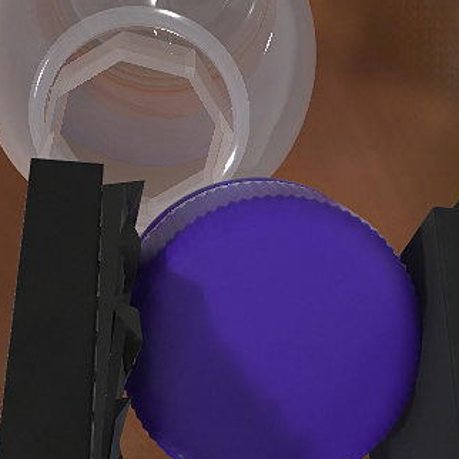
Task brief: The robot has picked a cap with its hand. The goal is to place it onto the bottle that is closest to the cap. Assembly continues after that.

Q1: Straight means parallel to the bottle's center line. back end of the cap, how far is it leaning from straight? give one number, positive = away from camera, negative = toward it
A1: -10°
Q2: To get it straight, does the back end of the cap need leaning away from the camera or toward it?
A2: Away from the camera
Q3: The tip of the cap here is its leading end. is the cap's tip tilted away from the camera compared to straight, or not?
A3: yes
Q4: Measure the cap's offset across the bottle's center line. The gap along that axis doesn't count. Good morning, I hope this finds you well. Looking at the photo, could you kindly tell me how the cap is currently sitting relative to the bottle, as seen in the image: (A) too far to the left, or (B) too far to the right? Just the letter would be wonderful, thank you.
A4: B
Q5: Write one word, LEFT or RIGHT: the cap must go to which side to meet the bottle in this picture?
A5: LEFT
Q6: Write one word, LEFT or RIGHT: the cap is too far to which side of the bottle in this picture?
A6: RIGHT
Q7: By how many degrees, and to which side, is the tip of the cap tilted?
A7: 6° to the left
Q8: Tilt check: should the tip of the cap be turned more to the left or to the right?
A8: right
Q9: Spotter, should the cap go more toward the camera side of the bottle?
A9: Yes
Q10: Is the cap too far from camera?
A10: Yes
